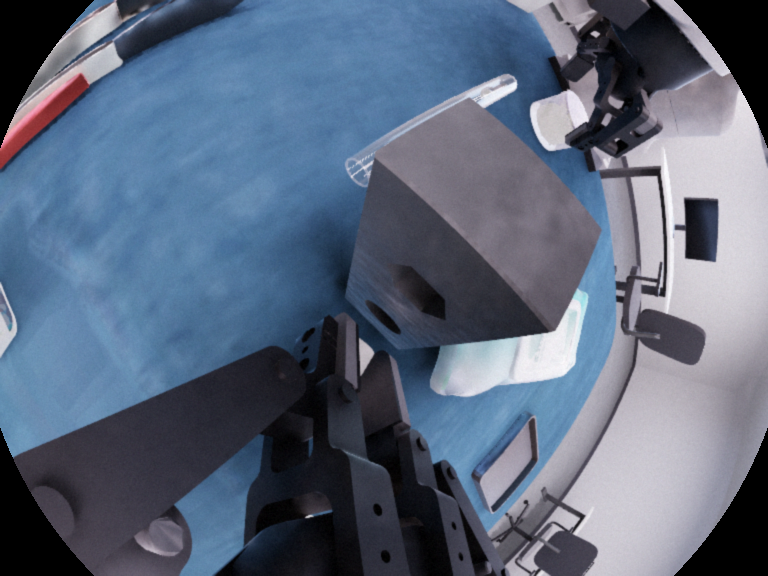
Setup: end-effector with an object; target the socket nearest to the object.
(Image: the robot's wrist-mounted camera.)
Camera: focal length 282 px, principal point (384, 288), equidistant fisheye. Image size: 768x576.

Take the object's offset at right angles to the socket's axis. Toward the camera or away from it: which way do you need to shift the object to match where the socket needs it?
Away
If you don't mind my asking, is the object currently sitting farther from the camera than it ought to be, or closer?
closer
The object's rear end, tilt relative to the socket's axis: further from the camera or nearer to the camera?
Nearer
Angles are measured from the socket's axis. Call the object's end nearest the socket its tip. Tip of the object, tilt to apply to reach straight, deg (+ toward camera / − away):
6°
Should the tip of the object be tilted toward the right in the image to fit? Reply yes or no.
yes
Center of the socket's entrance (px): (382, 317)
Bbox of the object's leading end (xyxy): [343, 329, 374, 353]
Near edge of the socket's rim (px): (386, 313)
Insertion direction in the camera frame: [0.68, -0.68, 0.28]
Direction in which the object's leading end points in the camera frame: [0.56, -0.73, 0.39]
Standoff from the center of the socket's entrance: 15 mm
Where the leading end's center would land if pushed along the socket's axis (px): (384, 316)
